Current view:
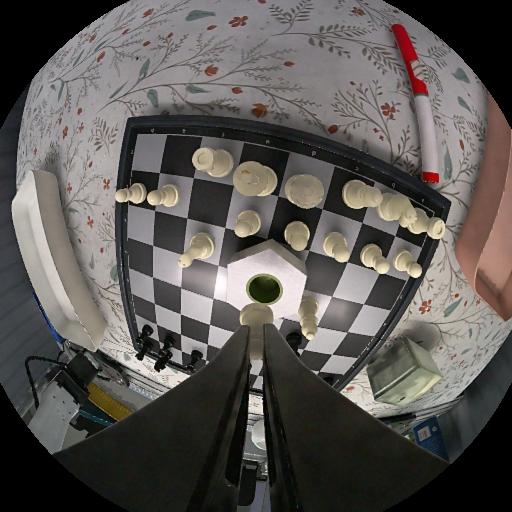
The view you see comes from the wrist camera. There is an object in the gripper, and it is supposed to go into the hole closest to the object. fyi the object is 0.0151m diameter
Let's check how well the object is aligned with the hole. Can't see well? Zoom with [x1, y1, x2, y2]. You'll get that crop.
[170, 230, 330, 390]
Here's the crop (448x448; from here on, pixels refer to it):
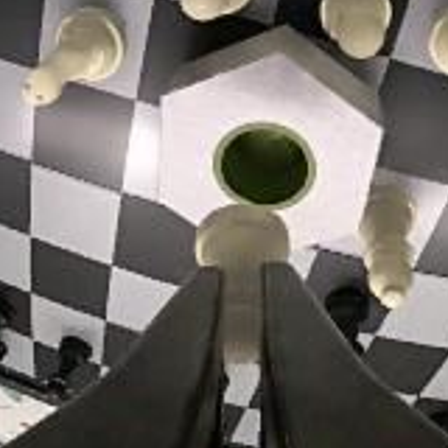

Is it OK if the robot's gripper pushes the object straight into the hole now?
No. Tilt the object's back end 9 degrees to the left and 5 degrees nearer to the camera, pivoting on its leading end. Move the object 4.1 mm further from the camera. Then guide it straight in.

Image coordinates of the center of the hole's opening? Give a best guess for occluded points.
(264, 168)

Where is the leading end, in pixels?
(242, 236)

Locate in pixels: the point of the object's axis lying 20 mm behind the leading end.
(241, 336)

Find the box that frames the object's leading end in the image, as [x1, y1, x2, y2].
[196, 202, 289, 267]

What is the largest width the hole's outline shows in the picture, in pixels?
88 px

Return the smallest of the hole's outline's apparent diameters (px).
75 px

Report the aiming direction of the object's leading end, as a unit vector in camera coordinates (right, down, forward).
[0.01, -0.46, 0.89]

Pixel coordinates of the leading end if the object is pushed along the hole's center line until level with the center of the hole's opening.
(262, 151)

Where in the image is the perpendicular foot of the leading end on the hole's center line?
(244, 256)

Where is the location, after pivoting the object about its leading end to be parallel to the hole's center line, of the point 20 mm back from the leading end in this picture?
(221, 325)
